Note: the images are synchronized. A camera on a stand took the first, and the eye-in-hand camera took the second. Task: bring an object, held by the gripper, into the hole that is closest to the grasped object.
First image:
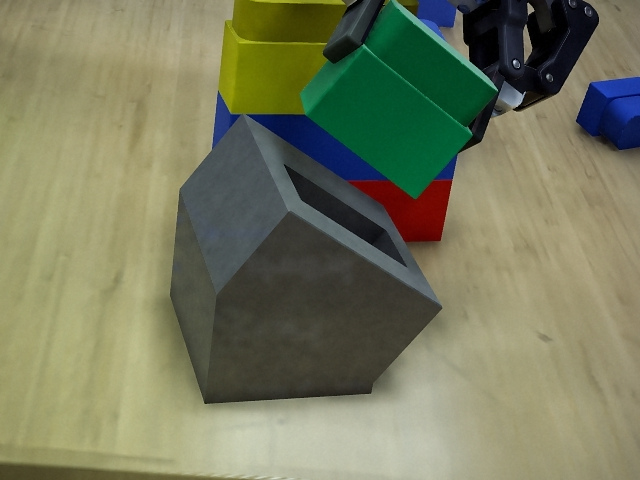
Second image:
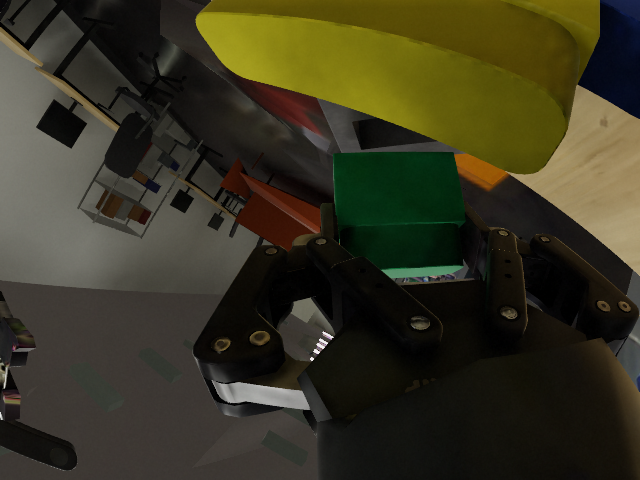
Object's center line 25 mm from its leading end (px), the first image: [394, 103]
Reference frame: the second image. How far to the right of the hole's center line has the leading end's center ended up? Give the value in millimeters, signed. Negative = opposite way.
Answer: -13.7
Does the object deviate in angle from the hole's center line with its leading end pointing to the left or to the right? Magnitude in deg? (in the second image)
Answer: 0°
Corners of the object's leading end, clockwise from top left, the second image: [332, 153], [454, 151], [438, 178], [333, 180]
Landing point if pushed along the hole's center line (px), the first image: [318, 191]
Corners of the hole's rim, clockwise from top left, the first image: [282, 163], [386, 230], [408, 268], [301, 200]
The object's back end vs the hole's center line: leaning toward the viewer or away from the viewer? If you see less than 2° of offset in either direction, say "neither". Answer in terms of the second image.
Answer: neither
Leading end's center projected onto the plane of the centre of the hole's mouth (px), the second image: [385, 125]
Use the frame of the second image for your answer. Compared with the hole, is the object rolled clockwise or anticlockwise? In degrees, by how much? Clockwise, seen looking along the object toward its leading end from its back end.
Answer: 13° clockwise
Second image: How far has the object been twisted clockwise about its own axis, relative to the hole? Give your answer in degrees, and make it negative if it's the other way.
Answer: 13
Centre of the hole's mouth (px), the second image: [410, 130]
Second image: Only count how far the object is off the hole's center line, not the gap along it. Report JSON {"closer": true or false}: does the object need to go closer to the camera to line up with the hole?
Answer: {"closer": false}
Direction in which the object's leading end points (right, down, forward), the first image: [-0.64, 0.73, 0.25]
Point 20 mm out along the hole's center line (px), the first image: [374, 182]
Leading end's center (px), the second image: [391, 166]
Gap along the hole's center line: 27.0 mm
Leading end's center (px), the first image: [357, 146]
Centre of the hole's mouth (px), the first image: [345, 215]
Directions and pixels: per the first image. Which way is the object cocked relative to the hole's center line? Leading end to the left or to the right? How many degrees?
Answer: 0°
